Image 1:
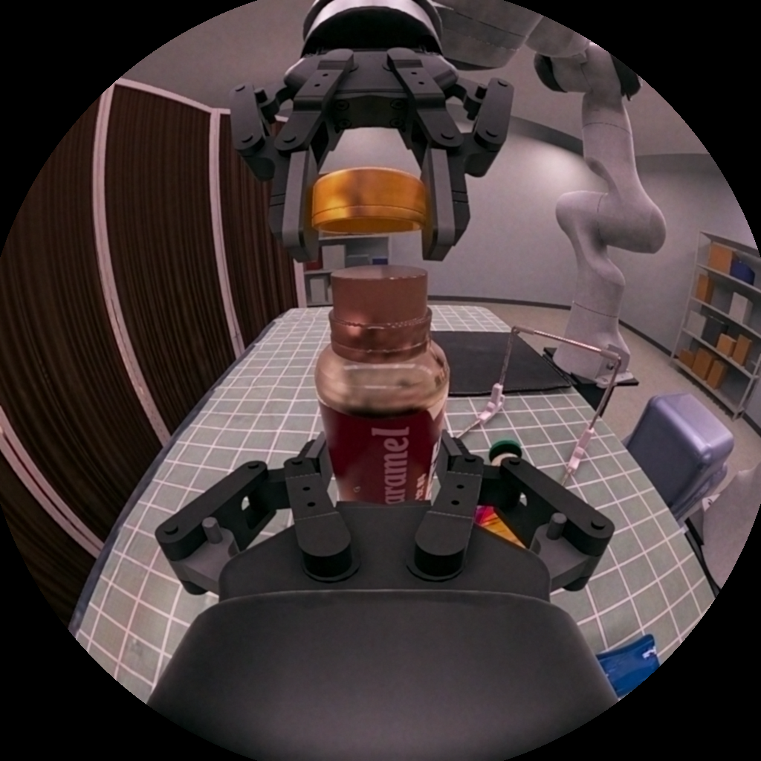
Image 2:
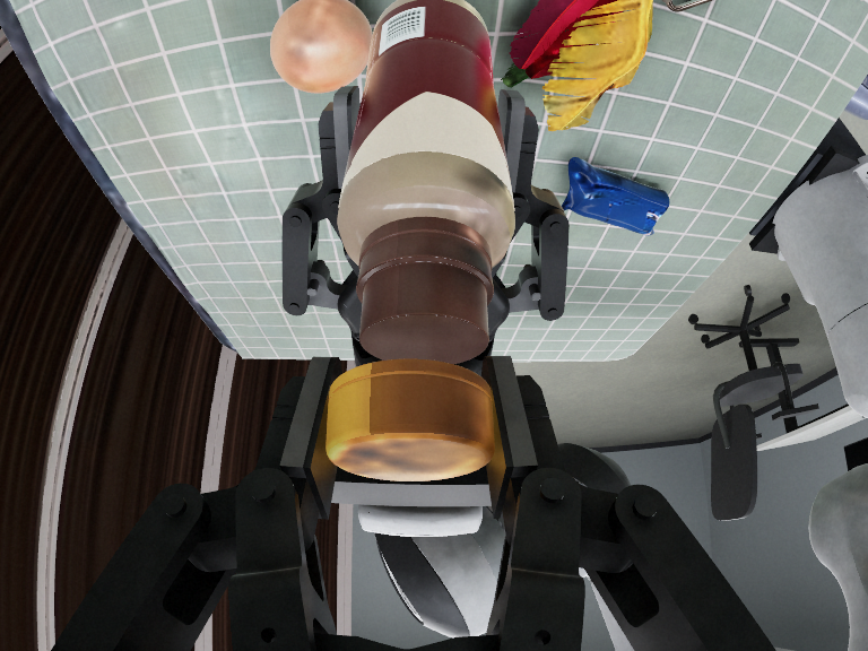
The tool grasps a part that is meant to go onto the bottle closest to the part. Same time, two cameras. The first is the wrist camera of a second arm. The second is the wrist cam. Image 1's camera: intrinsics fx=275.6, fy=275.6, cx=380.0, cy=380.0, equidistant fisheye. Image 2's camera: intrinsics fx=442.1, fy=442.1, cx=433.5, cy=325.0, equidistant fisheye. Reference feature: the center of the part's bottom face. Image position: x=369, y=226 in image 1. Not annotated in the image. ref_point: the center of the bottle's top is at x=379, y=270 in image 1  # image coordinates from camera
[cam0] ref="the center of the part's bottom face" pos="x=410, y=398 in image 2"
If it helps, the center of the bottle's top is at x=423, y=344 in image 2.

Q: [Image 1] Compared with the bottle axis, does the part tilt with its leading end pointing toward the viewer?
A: Yes

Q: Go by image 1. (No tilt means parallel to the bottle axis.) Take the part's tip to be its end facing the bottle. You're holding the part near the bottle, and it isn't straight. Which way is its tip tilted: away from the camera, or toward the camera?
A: toward

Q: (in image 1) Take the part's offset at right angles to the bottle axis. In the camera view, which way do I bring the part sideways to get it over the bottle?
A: To the right

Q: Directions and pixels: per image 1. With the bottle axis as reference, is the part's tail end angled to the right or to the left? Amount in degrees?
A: 1° right

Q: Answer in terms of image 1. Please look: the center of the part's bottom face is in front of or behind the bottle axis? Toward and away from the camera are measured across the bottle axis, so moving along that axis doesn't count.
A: Behind

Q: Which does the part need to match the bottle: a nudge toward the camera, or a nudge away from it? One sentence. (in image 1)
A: It needs a nudge toward the camera.

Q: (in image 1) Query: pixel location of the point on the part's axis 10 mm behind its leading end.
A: x=369, y=200

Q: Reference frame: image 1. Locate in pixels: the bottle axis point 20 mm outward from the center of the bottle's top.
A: x=378, y=214

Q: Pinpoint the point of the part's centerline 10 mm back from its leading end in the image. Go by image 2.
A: x=410, y=436

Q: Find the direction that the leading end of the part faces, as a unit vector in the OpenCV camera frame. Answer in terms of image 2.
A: [-0.02, -0.83, 0.56]

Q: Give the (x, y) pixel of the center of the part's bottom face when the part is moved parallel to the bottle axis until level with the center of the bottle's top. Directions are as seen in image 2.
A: x=411, y=340

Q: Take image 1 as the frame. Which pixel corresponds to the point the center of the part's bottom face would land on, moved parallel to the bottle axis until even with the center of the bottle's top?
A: x=370, y=269

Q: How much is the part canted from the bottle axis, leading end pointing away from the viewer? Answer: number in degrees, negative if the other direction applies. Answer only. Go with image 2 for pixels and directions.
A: 8
